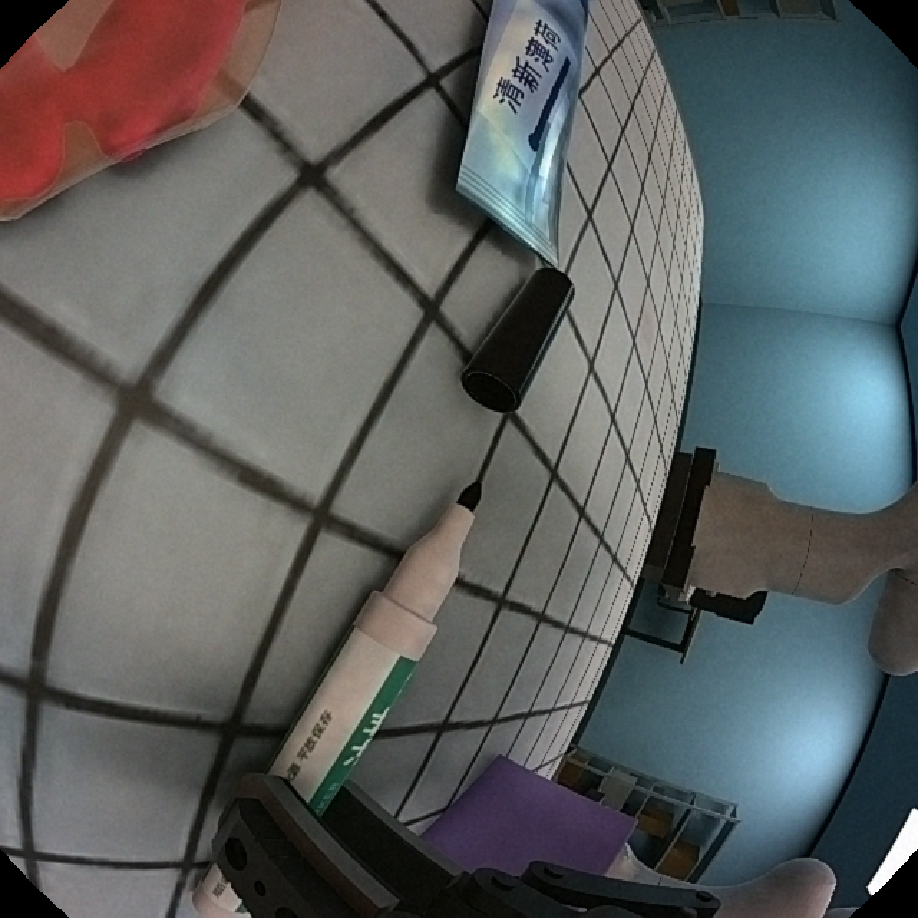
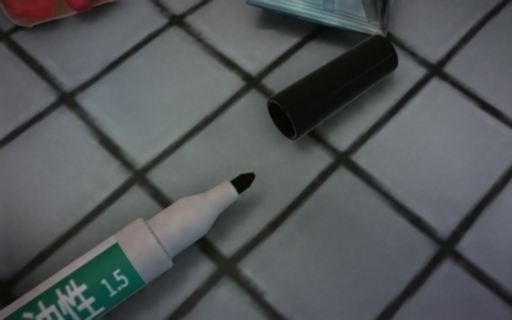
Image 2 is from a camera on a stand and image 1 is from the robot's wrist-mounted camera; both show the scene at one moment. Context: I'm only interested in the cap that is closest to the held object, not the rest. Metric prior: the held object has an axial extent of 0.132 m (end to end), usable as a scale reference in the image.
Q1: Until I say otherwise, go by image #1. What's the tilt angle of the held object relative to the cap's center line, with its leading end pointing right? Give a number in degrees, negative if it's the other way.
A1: 0.9
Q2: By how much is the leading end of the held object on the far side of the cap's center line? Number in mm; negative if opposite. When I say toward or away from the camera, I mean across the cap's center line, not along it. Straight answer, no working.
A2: 6.5
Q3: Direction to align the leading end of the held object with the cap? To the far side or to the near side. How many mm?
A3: 6.5 mm to the near side
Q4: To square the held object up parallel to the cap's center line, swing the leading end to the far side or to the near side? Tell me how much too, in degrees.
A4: 0.7 deg to the far side
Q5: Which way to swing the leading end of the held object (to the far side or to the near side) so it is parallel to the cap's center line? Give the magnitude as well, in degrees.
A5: 0.7 deg to the far side
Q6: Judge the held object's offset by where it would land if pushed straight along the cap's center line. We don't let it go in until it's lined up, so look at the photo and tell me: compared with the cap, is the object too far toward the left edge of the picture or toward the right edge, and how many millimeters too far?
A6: Toward the right edge, 7.8 mm
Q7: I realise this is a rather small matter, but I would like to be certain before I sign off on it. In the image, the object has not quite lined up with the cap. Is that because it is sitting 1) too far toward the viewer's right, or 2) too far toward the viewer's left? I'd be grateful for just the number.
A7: 1
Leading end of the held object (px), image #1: [478, 483]
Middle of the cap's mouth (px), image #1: [489, 392]
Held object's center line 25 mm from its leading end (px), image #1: [421, 582]
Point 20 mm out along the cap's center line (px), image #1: [446, 465]
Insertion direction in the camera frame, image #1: [0.47, -0.81, 0.36]
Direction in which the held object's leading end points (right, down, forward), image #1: [0.48, -0.80, 0.35]
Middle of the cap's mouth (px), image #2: [281, 120]
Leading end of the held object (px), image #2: [254, 174]
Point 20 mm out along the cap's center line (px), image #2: [226, 156]
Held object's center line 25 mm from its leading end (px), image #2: [178, 226]
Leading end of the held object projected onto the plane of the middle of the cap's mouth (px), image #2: [303, 140]
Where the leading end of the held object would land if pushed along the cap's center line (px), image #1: [512, 421]
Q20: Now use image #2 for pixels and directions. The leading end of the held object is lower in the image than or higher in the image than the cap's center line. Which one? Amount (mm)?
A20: 8.6 mm lower
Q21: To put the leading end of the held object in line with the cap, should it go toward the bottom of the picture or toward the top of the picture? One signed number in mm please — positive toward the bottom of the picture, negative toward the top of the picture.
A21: -8.6
